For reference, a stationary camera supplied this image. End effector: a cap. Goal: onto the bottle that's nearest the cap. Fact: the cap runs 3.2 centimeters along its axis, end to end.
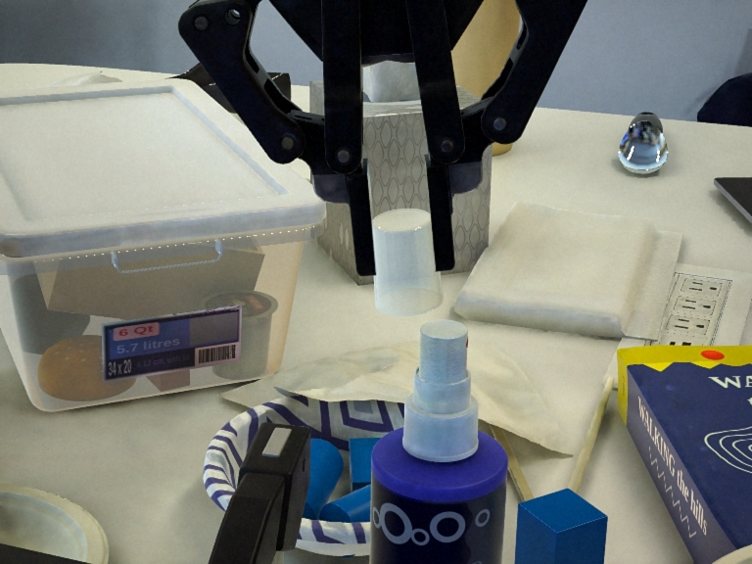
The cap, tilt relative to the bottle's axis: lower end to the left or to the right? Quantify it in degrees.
right, 7°
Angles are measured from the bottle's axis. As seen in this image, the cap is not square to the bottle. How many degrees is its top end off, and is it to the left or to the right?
7 degrees, to the left
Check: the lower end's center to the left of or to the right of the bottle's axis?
left
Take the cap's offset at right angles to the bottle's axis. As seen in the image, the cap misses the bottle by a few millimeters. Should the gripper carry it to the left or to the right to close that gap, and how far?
To the right, 12.6 mm
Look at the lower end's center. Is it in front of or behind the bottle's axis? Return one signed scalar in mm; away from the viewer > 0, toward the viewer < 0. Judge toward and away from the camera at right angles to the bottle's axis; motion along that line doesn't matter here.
-1.3
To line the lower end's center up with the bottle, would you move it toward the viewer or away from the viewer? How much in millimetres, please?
away, 1.3 mm
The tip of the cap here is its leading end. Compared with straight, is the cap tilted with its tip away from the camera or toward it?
It's tilted with its tip away from the camera.
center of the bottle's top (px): [444, 328]
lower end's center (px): [409, 301]
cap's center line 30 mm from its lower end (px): [401, 223]
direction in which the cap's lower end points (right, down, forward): [0.10, 0.91, 0.41]
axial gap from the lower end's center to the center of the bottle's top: 10.5 mm
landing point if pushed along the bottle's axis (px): [408, 328]
